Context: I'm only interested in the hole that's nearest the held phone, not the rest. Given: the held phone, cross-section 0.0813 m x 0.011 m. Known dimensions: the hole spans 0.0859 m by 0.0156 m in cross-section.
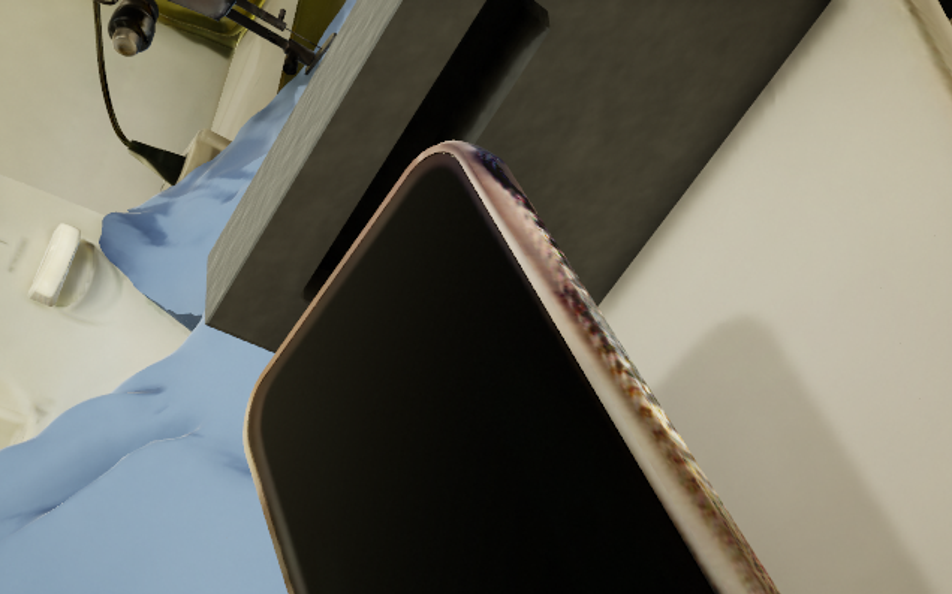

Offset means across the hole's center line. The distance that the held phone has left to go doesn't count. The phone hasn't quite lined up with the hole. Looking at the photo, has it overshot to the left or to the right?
It has overshot to the left.

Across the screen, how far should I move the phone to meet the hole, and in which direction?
22 mm to the right

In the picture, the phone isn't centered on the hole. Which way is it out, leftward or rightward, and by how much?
Leftward, 22 mm

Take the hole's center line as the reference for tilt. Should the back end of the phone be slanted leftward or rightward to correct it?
It should be slanted leftward.

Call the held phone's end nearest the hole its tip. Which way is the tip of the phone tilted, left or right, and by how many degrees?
Left, 6 degrees

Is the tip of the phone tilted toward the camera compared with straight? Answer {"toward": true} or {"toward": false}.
{"toward": true}

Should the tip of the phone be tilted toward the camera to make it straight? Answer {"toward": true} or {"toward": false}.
{"toward": false}

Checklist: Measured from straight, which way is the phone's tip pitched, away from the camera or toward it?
The tip is pitched 16° toward the camera.

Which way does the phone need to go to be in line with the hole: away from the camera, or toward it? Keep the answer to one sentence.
It needs to go toward the camera.
